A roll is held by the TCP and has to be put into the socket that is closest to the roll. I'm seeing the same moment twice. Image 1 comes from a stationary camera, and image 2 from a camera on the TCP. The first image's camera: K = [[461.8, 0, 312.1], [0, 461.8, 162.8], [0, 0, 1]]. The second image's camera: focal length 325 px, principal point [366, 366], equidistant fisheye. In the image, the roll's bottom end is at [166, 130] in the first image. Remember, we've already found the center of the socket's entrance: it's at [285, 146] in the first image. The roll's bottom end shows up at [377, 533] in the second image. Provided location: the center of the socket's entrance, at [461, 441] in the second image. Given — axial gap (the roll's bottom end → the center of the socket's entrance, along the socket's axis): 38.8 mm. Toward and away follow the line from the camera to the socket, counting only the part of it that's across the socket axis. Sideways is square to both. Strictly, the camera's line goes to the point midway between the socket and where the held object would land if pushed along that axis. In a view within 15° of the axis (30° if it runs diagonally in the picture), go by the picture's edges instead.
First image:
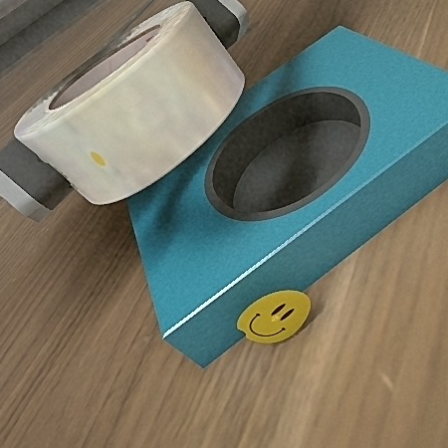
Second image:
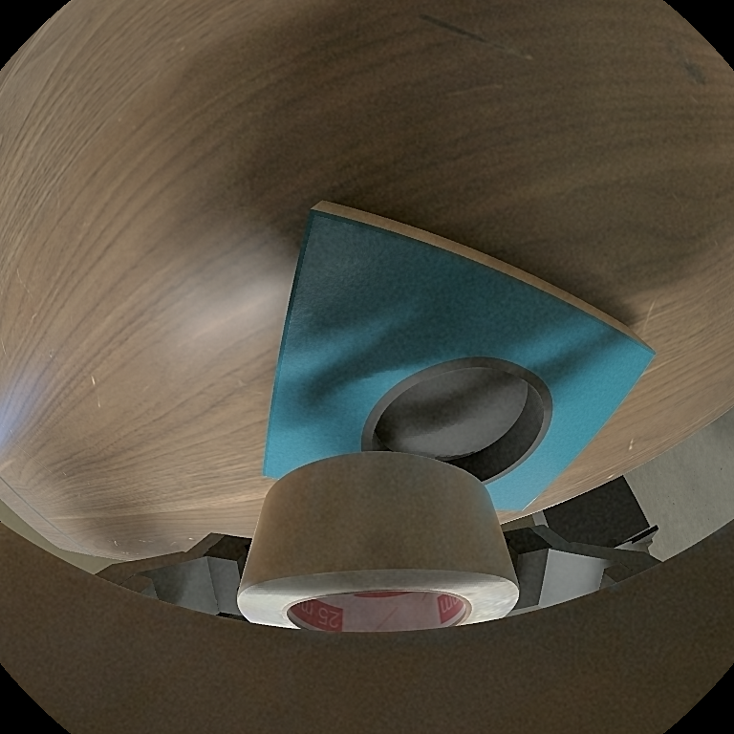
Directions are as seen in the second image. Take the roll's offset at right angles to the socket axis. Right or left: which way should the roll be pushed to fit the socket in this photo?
It should be pushed to the right.
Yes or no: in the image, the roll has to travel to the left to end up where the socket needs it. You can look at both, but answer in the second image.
No
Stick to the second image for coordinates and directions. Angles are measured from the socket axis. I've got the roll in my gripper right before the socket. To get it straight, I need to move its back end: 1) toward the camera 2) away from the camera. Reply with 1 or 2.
2
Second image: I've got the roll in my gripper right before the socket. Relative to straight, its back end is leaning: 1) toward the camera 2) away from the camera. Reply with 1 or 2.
1
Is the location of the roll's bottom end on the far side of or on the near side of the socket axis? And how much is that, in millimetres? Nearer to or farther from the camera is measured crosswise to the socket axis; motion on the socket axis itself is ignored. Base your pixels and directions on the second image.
near side, 10 mm
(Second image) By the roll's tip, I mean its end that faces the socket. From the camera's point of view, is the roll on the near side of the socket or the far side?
The near side.
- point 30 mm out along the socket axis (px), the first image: [250, 90]
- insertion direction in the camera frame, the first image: [0.40, 0.68, 0.62]
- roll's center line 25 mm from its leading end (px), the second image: [379, 612]
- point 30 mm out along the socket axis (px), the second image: [478, 507]
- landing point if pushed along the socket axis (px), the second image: [374, 438]
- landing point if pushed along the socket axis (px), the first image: [225, 201]
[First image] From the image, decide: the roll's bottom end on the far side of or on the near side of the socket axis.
near side
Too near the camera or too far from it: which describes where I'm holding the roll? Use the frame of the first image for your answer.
Too near the camera.
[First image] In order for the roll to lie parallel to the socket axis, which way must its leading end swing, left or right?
left
